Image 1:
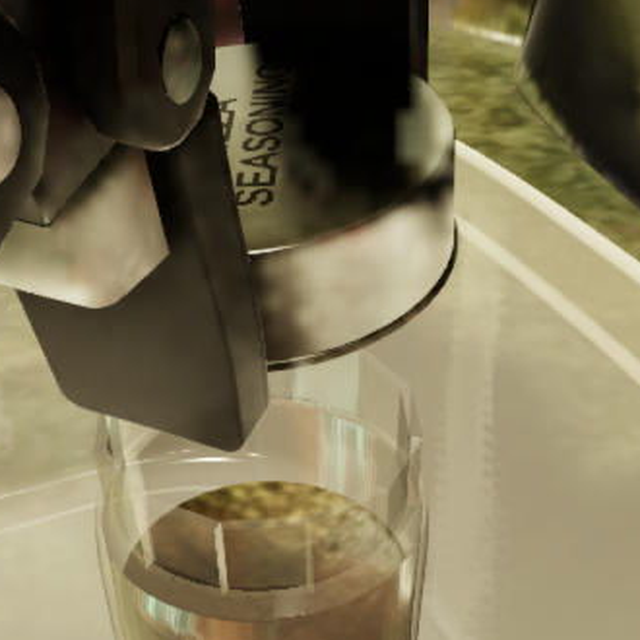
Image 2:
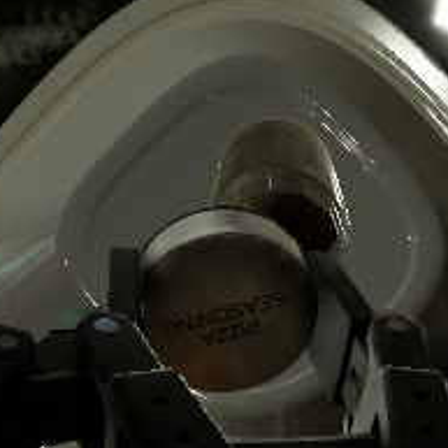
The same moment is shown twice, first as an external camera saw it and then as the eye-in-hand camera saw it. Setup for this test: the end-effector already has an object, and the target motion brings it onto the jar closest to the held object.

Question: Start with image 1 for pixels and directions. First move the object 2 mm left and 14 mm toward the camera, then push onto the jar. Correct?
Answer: No. Swing the object's back end 7° right and 7° away from the camera, pivoting on its leading end. Then make that move, and slide it straight on.
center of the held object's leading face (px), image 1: [266, 248]
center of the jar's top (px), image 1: [260, 415]
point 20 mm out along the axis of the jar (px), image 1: [252, 258]
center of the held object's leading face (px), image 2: [221, 288]
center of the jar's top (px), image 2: [276, 254]
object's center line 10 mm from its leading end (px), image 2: [224, 309]
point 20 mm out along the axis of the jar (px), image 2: [277, 287]
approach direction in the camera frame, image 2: [0.21, -0.36, 0.91]
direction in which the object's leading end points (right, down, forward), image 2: [0.06, -0.42, 0.91]
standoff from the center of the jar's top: 14 mm
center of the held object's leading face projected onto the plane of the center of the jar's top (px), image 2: [224, 266]
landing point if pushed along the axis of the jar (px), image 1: [270, 347]
